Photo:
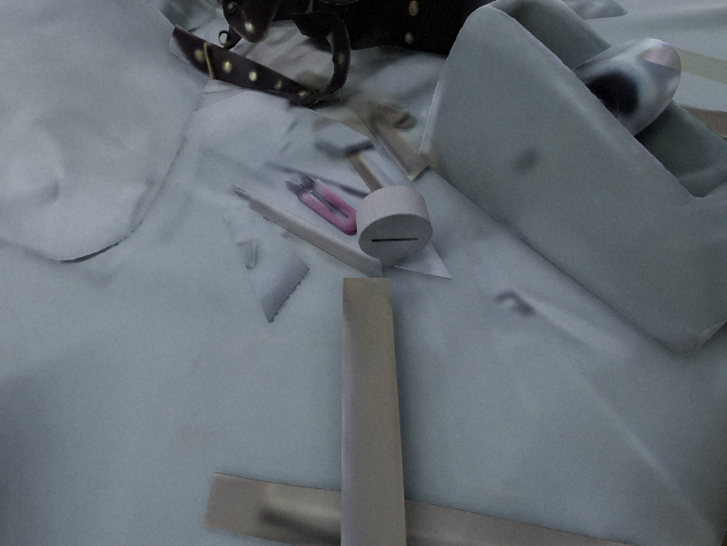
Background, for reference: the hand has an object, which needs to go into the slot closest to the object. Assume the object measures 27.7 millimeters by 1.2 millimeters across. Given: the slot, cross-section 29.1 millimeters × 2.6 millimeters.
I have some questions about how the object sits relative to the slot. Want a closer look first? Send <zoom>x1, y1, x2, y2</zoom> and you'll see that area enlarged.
<zoom>140, 160, 460, 480</zoom>
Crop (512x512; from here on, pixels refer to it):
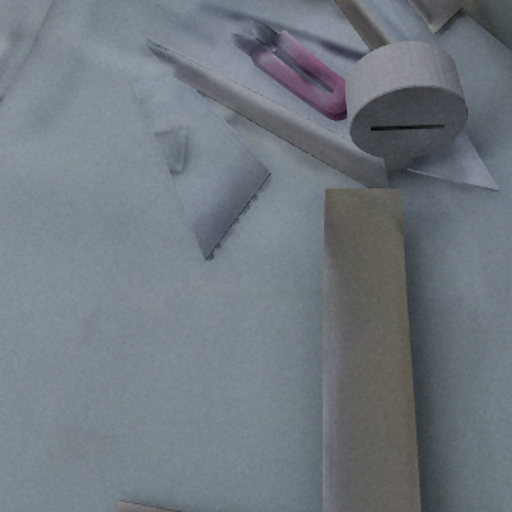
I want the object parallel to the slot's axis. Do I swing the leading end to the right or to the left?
Left
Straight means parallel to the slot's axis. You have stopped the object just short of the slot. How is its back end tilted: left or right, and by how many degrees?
Left, 4°
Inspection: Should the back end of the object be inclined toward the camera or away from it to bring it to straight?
The back end should be inclined 4° toward the camera.
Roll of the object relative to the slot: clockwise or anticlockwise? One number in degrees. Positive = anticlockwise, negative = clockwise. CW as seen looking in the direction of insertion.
+5
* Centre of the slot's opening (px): [408, 127]
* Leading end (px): [363, 187]
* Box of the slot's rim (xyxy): [370, 124, 445, 130]
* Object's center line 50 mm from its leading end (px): [368, 336]
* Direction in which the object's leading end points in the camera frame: [-0.02, -0.91, 0.42]
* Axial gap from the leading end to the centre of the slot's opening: 23.2 mm
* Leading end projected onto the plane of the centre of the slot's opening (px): [357, 135]
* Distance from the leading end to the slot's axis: 19.7 mm
